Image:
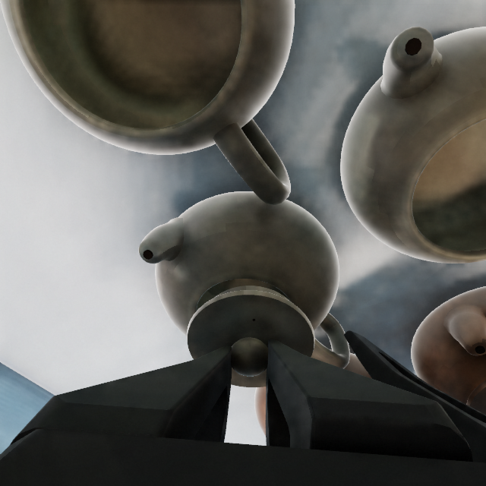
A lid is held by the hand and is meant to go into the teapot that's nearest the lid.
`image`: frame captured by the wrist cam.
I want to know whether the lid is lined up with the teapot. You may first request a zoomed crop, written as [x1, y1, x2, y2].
[120, 220, 340, 440]
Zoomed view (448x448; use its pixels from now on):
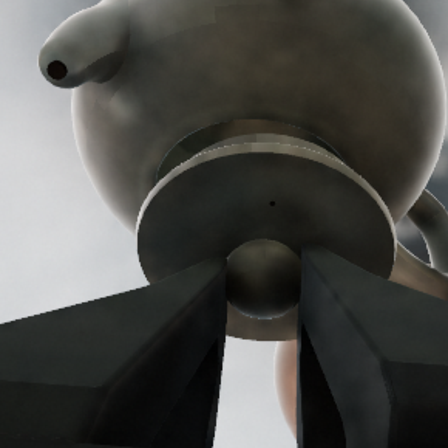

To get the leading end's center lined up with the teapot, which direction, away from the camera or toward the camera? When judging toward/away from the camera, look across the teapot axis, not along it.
away

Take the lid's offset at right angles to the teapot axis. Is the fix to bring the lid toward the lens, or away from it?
Away from the lens, 6 mm.

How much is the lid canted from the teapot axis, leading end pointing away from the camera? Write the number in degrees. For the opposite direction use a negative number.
5.1

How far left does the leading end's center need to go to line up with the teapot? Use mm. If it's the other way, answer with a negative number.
2

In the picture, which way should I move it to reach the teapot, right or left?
left
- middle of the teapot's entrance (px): (254, 198)
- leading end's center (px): (266, 212)
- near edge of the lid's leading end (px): (271, 131)
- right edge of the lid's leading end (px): (366, 217)
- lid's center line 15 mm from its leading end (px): (263, 275)
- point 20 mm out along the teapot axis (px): (249, 284)
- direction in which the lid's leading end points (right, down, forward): [0.05, -0.49, 0.87]
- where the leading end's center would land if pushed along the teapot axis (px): (267, 179)
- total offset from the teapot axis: 6 mm
